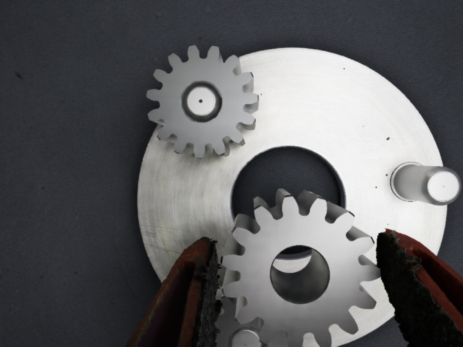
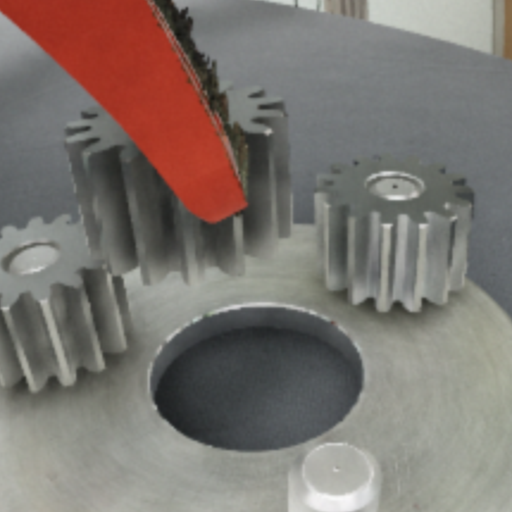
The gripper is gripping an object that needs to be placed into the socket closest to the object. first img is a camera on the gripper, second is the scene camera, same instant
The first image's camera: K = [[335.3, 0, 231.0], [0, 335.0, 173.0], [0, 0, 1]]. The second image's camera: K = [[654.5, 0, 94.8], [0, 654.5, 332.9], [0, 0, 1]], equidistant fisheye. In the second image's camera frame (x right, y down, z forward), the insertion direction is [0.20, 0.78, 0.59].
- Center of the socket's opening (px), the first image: [287, 203]
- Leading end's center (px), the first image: [289, 250]
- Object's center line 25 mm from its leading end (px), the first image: [299, 274]
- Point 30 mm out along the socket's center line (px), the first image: [296, 214]
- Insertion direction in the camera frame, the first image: [0.07, -0.04, 1.00]
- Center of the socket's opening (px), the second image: [256, 368]
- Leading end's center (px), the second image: [189, 229]
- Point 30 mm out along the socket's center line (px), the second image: [248, 259]
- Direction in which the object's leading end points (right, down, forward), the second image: [0.19, 0.78, 0.60]
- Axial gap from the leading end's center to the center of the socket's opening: 36.7 mm
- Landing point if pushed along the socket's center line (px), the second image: [208, 363]
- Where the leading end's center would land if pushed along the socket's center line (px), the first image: [280, 228]
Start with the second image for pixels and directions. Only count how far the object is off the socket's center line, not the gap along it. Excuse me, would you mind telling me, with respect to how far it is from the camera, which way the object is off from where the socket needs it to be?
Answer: Too far from the camera
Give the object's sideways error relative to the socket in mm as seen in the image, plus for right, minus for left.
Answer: -11.2 mm
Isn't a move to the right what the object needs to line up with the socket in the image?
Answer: Yes
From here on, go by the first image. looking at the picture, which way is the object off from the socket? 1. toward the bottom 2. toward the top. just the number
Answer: 1
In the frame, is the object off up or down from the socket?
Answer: down
